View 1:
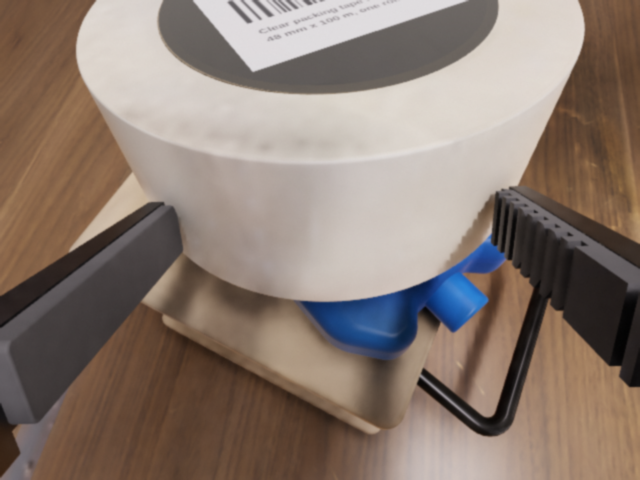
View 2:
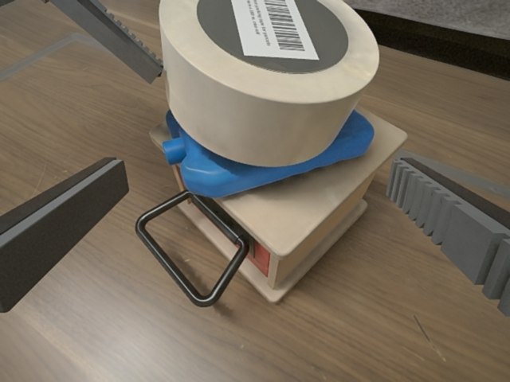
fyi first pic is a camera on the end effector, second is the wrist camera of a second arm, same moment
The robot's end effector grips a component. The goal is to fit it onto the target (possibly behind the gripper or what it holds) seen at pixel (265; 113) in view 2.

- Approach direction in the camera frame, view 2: [0.00, 0.57, 0.82]
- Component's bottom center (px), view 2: (257, 93)
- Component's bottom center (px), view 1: (330, 147)
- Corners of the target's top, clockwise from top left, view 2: (164, 100), (321, 65), (375, 127), (188, 180)
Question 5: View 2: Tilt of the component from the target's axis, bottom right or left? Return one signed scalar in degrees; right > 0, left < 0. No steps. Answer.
-11
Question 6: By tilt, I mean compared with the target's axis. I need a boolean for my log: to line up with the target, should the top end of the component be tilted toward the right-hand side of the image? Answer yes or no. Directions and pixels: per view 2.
no
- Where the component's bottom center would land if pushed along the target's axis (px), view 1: (331, 173)
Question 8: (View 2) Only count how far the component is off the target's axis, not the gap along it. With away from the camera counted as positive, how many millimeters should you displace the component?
-2 mm
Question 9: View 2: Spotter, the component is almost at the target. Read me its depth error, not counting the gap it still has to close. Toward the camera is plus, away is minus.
-2 mm
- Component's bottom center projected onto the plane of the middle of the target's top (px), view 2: (257, 111)
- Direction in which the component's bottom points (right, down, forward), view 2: [-0.18, 0.51, 0.84]
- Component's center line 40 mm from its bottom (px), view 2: (271, 36)
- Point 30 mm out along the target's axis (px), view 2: (267, 75)
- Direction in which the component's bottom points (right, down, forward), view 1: [0.04, 0.60, 0.80]
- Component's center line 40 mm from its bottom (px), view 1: (326, 29)
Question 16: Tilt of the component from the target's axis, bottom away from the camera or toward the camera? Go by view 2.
Away
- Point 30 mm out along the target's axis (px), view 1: (329, 101)
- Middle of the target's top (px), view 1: (331, 159)
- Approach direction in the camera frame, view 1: [0.04, 0.44, 0.90]
